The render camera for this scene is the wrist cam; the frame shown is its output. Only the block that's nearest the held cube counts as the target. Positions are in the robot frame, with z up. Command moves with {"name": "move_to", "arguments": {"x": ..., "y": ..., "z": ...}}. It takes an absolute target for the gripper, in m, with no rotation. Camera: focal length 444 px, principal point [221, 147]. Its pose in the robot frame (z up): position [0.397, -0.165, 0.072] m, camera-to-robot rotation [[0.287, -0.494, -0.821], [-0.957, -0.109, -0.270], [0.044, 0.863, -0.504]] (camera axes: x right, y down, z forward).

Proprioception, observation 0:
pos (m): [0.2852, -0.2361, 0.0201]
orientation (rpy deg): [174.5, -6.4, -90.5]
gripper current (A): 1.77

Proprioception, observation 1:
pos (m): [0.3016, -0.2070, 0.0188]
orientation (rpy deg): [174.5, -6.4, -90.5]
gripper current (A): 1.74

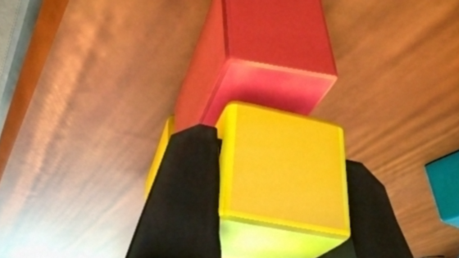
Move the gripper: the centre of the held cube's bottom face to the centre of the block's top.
{"name": "move_to", "arguments": {"x": 0.2911, "y": -0.2047, "z": 0.0119}}
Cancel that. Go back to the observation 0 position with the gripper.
{"name": "move_to", "arguments": {"x": 0.2852, "y": -0.2361, "z": 0.0201}}
